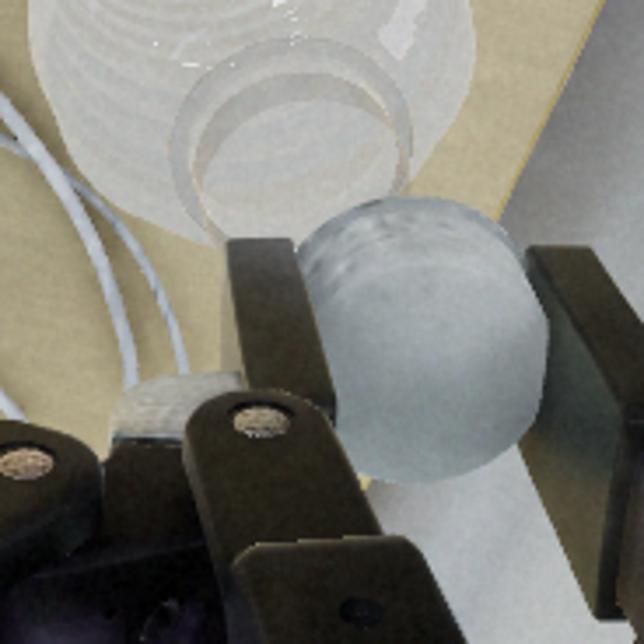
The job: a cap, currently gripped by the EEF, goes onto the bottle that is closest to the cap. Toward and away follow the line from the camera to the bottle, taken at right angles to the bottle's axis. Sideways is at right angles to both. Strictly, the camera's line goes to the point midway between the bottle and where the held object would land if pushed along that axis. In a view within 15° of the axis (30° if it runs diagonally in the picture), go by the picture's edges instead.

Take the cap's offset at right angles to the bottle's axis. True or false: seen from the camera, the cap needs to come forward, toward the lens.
True
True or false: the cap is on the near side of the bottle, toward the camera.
False
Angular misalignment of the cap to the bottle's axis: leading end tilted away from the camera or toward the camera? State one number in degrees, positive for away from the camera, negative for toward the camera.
8
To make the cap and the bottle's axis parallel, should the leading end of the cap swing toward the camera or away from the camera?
Toward
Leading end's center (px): (402, 319)
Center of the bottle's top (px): (295, 165)
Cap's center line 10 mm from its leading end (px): (419, 363)
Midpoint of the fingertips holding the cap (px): (401, 320)
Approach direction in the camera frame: [-0.08, -0.48, 0.88]
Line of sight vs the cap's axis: 28 deg
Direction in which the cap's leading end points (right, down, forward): [-0.03, -0.36, 0.93]
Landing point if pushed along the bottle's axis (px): (346, 177)
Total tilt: 8 deg
